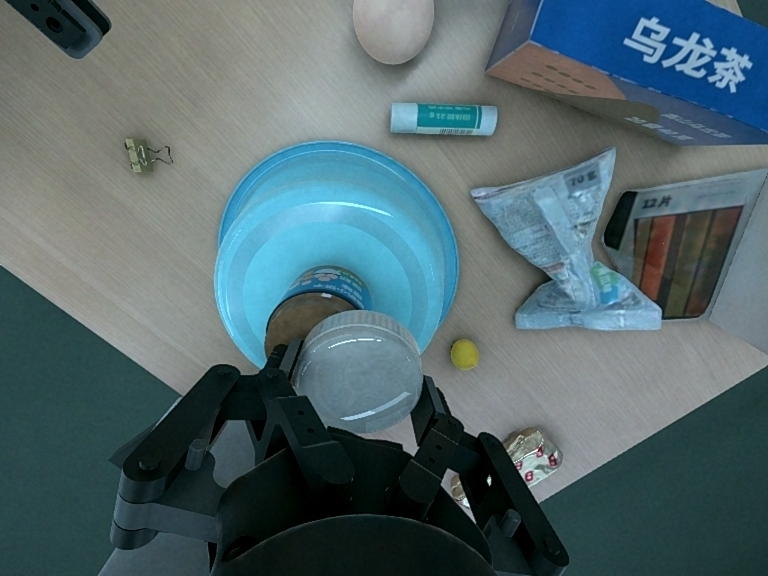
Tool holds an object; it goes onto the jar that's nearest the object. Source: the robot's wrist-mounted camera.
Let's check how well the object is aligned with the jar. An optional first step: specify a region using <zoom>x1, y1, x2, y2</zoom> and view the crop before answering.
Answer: <zoom>130, 170, 470, 510</zoom>
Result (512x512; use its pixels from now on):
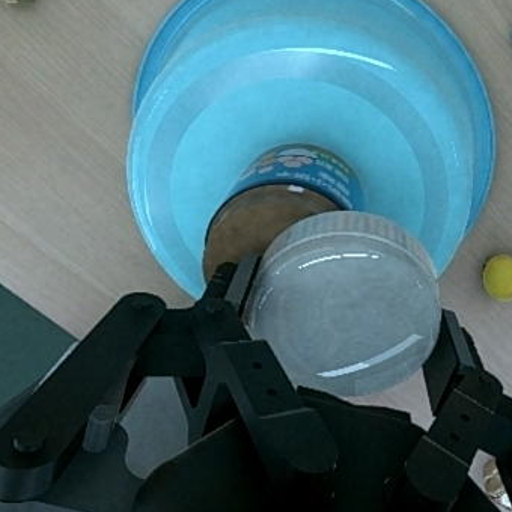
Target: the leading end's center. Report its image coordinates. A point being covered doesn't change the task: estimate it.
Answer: (347, 288)
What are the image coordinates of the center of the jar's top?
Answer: (279, 272)
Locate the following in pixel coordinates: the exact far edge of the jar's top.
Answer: (268, 333)
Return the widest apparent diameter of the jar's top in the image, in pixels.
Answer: 155
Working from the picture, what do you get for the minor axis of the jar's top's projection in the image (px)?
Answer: 129
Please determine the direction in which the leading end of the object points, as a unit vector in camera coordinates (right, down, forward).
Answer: [-0.02, -0.42, 0.91]
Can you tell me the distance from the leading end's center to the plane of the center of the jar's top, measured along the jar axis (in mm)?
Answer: 8.9
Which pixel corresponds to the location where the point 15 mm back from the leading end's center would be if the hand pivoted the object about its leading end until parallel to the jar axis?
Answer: (345, 312)
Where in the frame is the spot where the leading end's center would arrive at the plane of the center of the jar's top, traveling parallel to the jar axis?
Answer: (348, 276)
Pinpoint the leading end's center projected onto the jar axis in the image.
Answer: (275, 285)
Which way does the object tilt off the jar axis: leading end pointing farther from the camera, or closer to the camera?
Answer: closer
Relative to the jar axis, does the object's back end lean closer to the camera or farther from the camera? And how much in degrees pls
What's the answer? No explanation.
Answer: 2 deg farther
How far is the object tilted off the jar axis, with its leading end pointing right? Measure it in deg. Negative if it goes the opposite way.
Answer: -1
